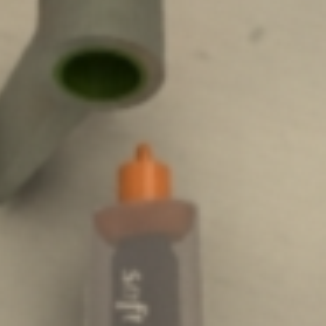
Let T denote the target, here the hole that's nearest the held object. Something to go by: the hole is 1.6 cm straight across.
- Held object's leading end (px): [143, 144]

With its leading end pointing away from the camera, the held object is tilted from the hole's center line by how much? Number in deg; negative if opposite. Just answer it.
-2

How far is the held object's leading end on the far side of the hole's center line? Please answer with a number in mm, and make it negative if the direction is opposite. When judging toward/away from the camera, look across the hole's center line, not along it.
+19.5

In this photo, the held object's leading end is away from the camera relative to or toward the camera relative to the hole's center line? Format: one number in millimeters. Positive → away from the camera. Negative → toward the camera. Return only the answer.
+19.5
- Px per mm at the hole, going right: 4.9
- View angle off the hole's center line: 55°
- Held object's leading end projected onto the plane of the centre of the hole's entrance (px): [143, 126]
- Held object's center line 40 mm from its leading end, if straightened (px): [147, 314]
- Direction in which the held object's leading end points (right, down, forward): [-0.04, -0.94, 0.35]
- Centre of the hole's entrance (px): [100, 76]
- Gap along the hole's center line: 4.6 mm
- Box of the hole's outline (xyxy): [60, 52, 140, 98]
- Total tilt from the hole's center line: 2°
